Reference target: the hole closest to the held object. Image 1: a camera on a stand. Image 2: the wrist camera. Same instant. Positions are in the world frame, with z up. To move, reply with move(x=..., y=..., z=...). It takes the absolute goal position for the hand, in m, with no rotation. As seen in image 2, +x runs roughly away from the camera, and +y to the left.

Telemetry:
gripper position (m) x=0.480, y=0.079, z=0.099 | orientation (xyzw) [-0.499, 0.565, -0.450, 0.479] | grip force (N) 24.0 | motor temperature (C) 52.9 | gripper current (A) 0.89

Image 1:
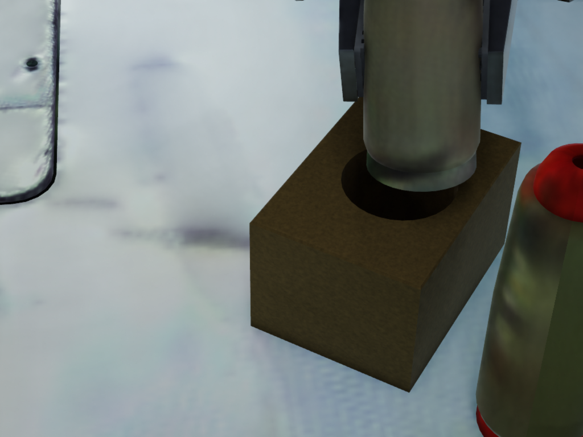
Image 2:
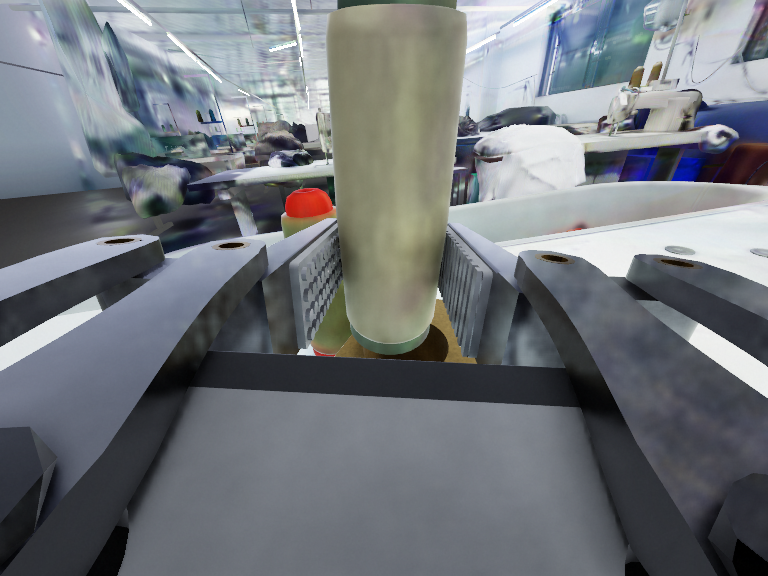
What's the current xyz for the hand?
x=0.480, y=0.079, z=0.099

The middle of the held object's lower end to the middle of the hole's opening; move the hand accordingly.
move(x=0.477, y=0.072, z=0.088)
